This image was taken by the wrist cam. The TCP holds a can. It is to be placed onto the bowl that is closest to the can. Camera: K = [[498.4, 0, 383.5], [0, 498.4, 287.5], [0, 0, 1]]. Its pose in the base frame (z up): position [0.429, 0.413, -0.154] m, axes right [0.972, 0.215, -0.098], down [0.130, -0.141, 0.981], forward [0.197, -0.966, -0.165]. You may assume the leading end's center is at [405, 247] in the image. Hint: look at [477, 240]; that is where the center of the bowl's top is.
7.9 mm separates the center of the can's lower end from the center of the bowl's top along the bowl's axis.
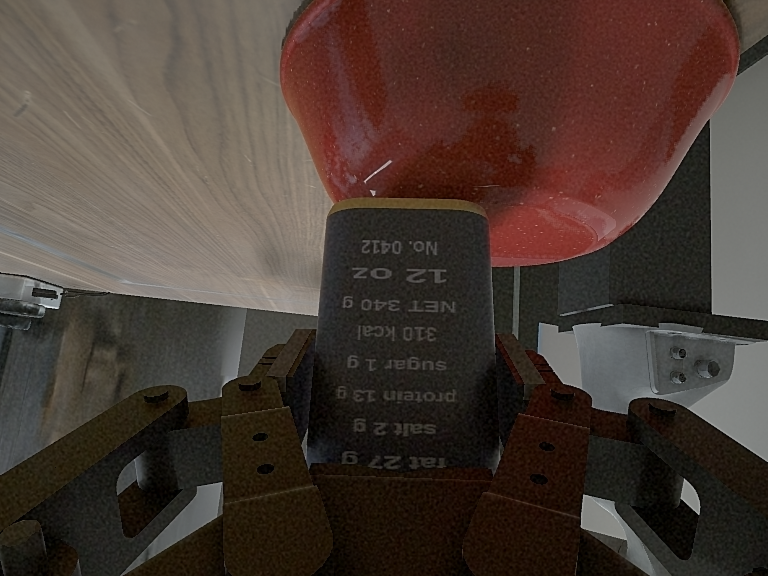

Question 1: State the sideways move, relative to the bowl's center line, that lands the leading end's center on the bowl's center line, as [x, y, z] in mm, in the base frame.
[28.8, -3.9, 0.0]
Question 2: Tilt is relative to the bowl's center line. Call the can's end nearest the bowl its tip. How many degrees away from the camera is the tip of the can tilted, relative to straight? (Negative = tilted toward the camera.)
3°
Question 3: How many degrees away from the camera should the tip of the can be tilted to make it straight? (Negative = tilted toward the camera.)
-3°
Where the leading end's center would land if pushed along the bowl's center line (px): [407, 226]
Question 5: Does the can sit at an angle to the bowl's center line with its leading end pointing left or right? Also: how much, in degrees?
Left, 4°
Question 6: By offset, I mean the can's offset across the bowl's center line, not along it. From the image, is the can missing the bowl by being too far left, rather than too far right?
Yes
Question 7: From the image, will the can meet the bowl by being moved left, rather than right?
No
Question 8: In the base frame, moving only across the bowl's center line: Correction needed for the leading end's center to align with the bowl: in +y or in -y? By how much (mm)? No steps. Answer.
-y, 3.9 mm
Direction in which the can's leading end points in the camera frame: [0.03, -0.97, 0.22]
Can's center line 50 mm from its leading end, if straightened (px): [391, 388]
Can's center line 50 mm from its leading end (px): [402, 389]
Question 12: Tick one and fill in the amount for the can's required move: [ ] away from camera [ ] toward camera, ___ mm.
Away from camera, 12.6 mm
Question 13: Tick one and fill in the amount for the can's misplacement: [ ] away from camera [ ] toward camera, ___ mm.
Toward camera, 12.6 mm
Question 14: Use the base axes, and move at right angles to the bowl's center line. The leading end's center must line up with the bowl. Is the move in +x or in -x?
+x
